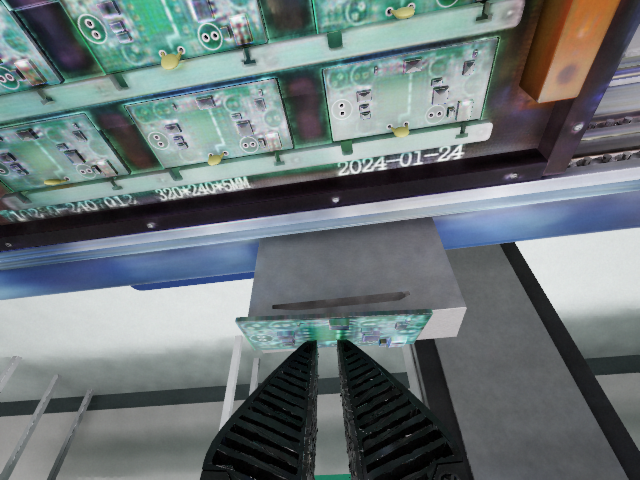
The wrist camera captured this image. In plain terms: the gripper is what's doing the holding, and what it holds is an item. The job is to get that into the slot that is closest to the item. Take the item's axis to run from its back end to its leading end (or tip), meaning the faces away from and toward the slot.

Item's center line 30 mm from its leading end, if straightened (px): (322, 311)
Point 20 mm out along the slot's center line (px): (334, 278)

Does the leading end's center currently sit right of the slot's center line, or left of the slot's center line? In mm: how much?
Left, 7.5 mm

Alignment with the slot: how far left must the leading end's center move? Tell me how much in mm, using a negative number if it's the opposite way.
-7.5
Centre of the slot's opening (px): (339, 302)
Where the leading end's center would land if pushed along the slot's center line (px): (336, 353)
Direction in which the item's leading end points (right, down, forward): [0.04, 0.59, 0.81]
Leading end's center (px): (333, 347)

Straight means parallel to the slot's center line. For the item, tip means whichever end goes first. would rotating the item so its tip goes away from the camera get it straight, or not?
no

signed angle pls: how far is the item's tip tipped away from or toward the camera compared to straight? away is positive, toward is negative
+8°
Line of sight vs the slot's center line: 31°
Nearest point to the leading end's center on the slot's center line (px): (337, 294)

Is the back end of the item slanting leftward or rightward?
It slants rightward.

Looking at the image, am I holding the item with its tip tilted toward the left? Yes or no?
Yes

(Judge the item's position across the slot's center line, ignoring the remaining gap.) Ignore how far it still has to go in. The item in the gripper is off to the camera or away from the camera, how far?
To the camera, 24.4 mm.
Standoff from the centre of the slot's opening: 7.0 mm
